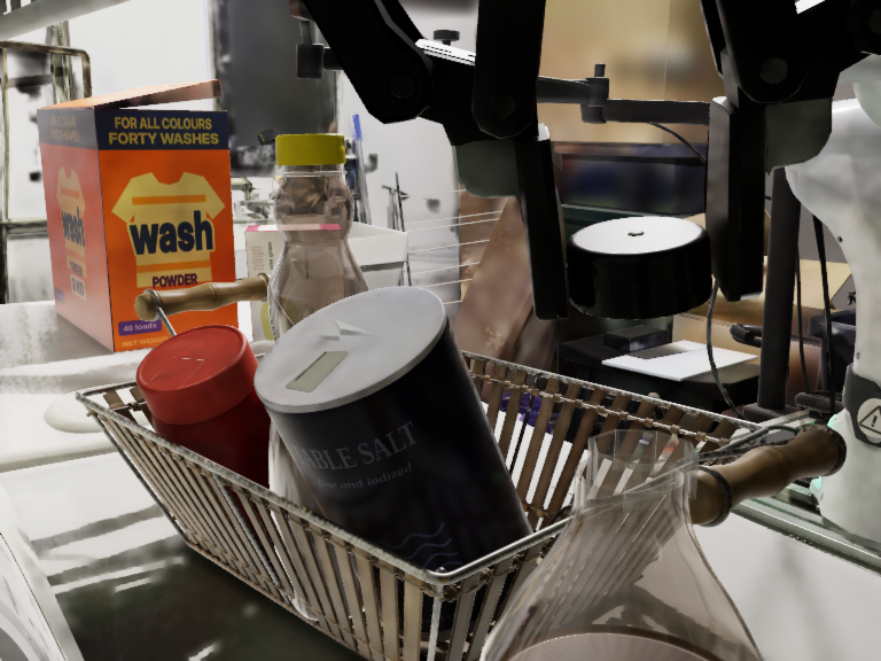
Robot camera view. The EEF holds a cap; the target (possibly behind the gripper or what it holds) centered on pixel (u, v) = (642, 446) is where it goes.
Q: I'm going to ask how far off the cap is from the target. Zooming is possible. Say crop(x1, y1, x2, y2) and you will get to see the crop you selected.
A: crop(480, 110, 850, 480)
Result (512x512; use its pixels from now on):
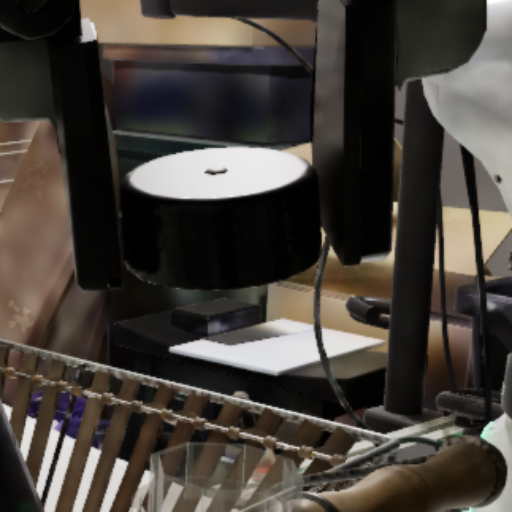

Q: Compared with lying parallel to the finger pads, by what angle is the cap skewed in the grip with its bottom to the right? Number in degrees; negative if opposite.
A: -1.2

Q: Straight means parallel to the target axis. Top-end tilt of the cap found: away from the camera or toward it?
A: The top end is tilted 10.3° toward the camera.

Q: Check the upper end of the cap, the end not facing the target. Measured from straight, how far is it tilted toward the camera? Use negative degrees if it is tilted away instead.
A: 10.3°

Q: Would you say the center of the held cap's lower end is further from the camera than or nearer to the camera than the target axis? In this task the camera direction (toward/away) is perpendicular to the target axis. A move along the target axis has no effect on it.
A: Nearer

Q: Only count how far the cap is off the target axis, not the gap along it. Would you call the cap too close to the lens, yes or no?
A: Yes

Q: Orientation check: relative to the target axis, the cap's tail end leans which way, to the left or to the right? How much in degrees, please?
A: Left, 4.9°

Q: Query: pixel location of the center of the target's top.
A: (225, 466)

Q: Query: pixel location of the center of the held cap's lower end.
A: (221, 254)

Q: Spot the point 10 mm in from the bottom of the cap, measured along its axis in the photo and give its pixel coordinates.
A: (219, 192)

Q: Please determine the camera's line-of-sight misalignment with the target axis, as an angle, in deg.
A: 70.5°

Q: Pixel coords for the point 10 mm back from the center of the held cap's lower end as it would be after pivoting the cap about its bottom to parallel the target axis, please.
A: (225, 189)

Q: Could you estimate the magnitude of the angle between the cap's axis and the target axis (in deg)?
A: 11.4°
